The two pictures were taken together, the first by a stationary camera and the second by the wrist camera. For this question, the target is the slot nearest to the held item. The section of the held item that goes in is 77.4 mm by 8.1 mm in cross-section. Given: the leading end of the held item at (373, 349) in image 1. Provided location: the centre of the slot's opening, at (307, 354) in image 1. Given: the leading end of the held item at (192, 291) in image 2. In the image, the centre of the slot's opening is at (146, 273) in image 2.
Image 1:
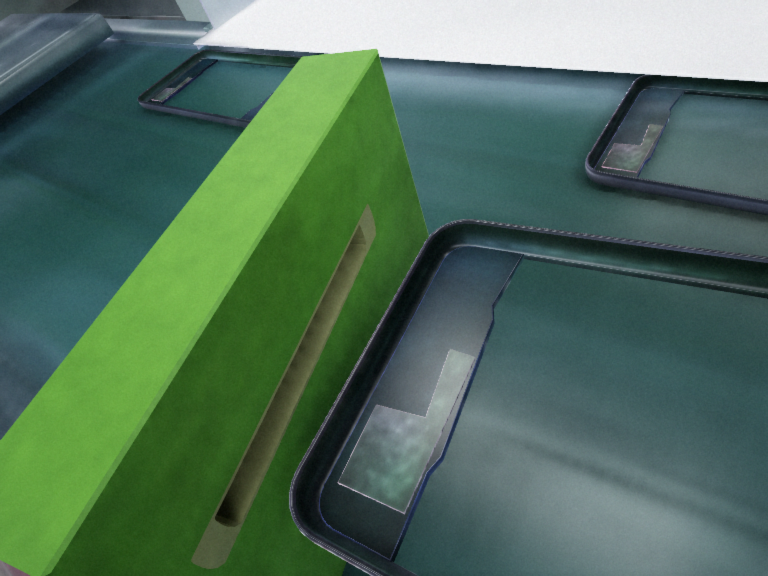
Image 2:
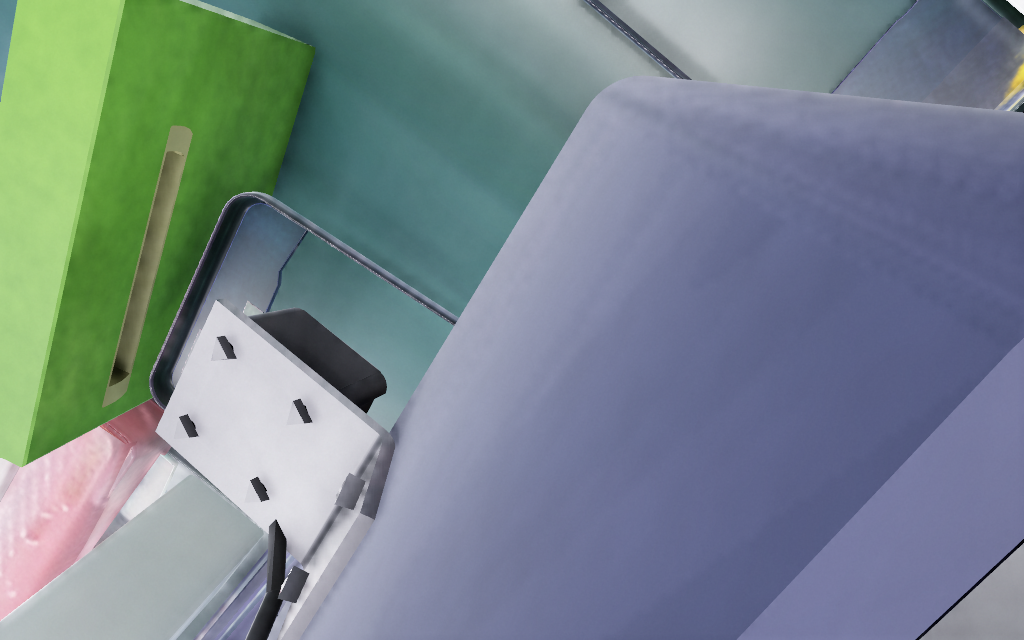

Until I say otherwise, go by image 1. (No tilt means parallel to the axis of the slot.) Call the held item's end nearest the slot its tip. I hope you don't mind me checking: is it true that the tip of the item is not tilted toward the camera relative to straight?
Yes
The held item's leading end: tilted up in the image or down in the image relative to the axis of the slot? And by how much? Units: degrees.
up, 7°
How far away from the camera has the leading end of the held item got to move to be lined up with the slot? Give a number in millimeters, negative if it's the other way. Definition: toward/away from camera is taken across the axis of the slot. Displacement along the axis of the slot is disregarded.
+1.6
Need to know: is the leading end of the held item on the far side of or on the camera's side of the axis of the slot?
camera's side
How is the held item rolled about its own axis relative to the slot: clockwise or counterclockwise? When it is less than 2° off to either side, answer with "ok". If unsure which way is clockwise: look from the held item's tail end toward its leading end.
ok
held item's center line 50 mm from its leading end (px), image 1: (620, 422)
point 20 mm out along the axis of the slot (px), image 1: (385, 367)
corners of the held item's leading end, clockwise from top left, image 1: (431, 226), (438, 247), (299, 505), (281, 493)
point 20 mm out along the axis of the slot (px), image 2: (204, 300)
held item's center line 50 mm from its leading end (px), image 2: (332, 383)
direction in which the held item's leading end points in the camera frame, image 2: [-0.84, -0.54, 0.02]
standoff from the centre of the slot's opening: 17.2 mm
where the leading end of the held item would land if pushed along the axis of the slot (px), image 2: (141, 268)
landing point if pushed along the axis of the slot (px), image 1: (306, 339)
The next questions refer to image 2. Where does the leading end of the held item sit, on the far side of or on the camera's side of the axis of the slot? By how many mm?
camera's side, 3.8 mm
